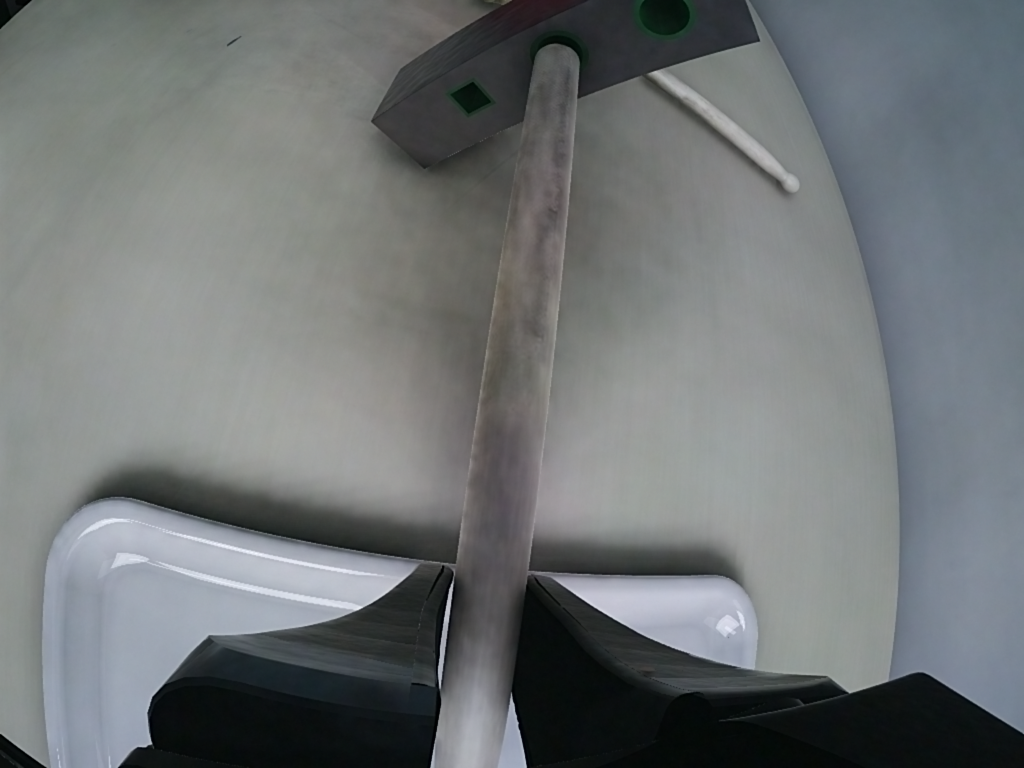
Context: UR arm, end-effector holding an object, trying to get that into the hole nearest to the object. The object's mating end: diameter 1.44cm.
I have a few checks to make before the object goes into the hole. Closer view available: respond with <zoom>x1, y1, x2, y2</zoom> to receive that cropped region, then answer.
<zoom>470, 0, 640, 170</zoom>
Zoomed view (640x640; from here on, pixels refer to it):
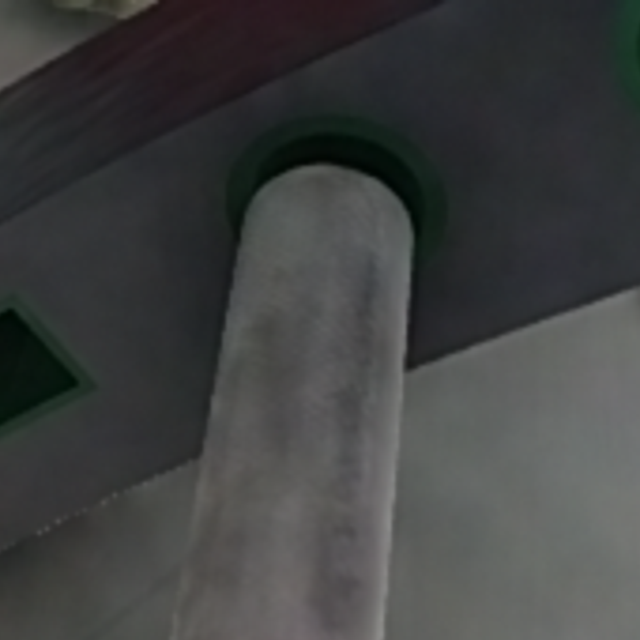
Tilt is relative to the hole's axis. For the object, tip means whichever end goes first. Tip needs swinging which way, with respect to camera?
Away from the camera.
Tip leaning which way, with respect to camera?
Toward the camera.
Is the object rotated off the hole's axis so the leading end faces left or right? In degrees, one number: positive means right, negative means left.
-1
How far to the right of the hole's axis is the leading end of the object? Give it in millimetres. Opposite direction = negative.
-0.4
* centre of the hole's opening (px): (336, 207)
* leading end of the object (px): (330, 217)
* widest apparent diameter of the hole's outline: 178 px
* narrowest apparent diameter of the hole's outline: 143 px
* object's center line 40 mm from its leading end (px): (291, 522)
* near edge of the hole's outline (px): (348, 134)
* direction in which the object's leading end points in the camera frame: [0.13, -0.96, 0.26]
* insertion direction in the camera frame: [0.14, -0.92, 0.35]
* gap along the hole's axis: 1.5 mm
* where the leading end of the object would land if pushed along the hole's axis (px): (331, 209)
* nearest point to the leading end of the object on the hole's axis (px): (334, 215)
